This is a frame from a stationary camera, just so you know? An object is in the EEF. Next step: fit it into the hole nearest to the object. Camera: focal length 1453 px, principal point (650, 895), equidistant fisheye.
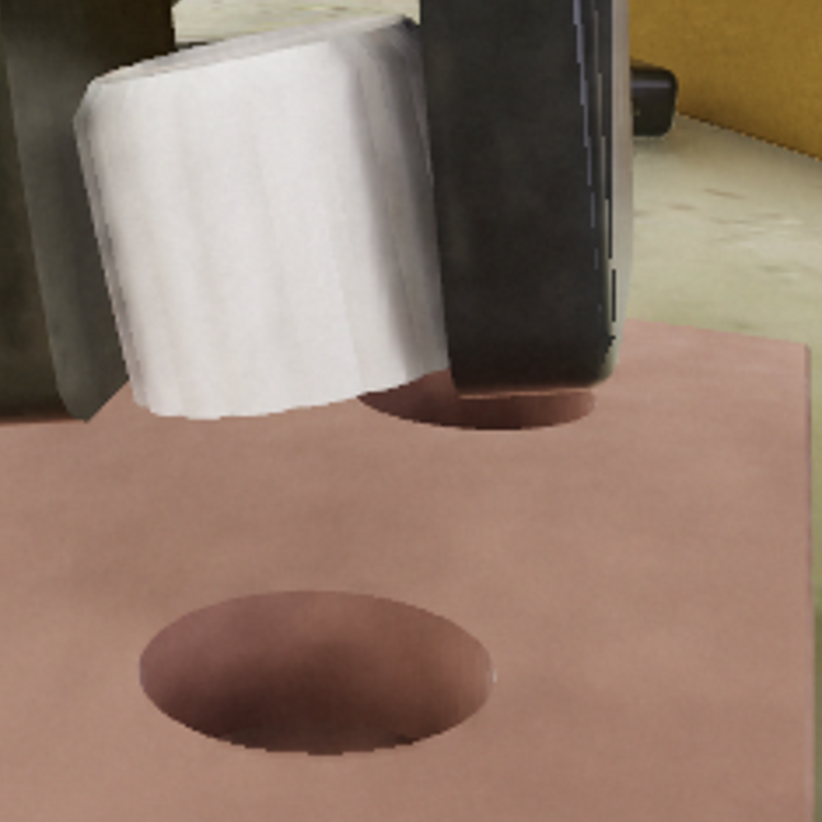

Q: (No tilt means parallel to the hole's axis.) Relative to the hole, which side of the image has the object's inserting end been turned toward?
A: Right
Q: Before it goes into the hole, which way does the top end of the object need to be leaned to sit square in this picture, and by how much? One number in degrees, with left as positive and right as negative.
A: -12°
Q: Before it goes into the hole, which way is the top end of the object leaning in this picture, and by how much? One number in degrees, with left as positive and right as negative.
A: 12°
